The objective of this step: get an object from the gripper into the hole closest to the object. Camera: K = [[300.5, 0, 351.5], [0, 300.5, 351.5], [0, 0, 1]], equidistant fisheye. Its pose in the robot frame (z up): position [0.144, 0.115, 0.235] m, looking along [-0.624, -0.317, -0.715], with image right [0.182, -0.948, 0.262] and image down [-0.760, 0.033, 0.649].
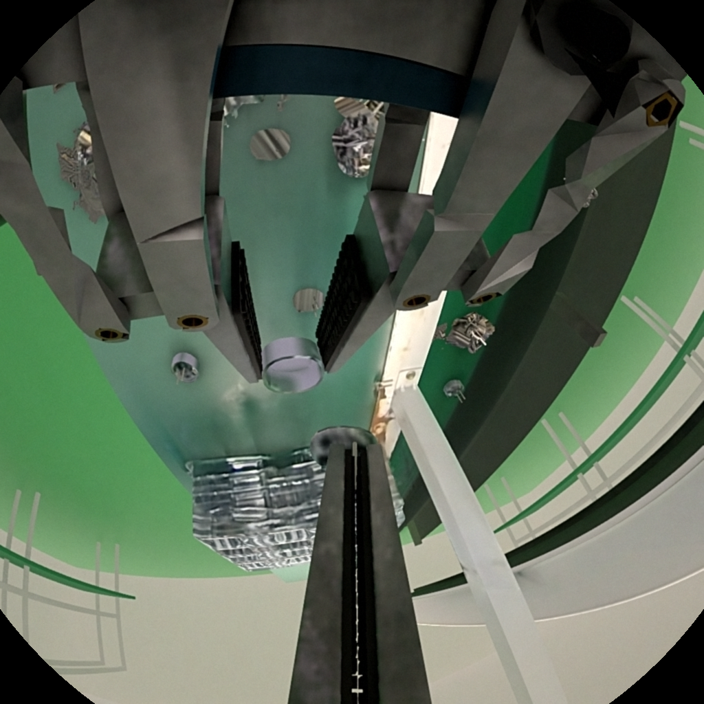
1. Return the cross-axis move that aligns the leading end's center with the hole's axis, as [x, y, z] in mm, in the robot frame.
[-1.2, 12.3, 0.0]

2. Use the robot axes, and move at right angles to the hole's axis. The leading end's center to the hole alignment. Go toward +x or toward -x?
-x

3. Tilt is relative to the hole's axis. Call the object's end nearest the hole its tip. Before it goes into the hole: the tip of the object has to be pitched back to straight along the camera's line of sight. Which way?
Toward the lens

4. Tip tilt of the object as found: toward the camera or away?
As found, the tip is tilted 21.3° away from the camera.

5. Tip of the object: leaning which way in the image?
Right

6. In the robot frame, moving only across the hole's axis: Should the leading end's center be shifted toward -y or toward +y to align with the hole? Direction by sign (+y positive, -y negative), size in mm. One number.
12

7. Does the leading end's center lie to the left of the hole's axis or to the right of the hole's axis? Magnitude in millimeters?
12 mm right

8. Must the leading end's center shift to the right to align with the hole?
No

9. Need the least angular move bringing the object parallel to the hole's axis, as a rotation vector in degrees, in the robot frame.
[18, -17, 0]

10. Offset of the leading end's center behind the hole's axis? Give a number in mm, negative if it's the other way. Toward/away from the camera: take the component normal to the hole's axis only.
2

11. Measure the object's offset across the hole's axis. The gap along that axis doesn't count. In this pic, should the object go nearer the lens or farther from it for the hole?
Nearer
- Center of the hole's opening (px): (293, 375)
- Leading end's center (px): (344, 448)
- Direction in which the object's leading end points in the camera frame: [0.00, -0.38, 0.93]
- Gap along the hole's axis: 39 mm
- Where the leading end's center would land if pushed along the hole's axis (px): (322, 371)
